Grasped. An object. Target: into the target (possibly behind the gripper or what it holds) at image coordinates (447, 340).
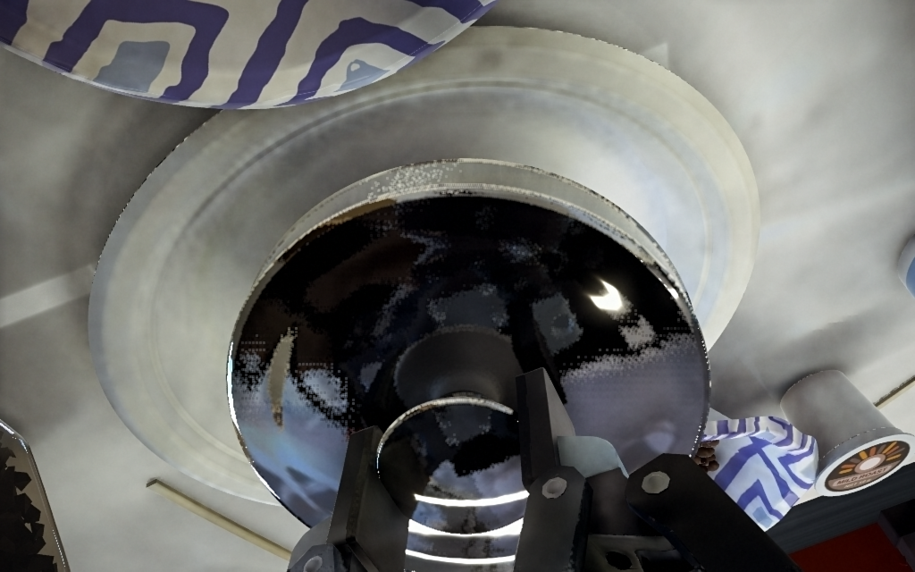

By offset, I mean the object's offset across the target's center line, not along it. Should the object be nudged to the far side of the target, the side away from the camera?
Yes
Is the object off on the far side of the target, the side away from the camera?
No
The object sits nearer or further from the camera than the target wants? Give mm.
Nearer, 27.7 mm.
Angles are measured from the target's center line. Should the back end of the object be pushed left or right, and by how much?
Right, 12°
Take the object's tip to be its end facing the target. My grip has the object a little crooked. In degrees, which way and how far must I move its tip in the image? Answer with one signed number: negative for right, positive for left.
12°
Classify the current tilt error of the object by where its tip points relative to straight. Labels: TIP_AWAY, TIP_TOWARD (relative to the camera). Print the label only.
TIP_AWAY
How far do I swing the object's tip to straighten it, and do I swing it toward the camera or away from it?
20°, toward the camera
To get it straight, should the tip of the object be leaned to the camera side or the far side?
Lean it 20° to the camera side.
